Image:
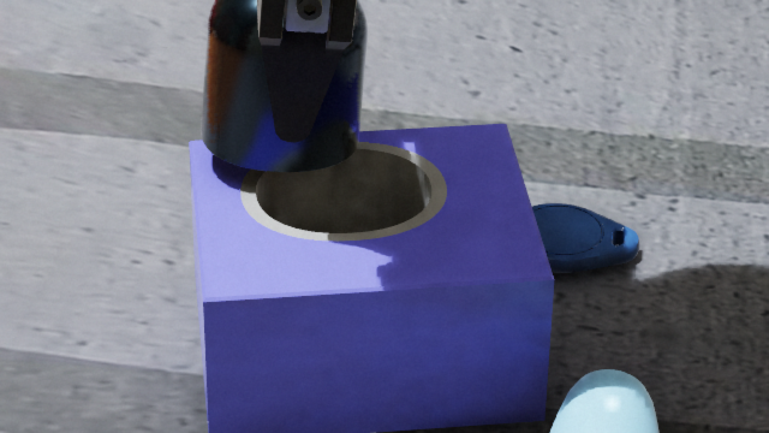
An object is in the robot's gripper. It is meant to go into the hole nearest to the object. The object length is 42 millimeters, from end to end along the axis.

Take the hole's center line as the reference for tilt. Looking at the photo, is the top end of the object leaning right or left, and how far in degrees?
Right, 5°
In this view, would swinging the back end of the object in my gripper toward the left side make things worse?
No
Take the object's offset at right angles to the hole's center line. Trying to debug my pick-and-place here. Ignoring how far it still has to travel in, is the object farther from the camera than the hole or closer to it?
Farther
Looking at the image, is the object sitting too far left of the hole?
Yes
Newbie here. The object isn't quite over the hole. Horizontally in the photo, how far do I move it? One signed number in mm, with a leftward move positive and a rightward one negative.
-15 mm
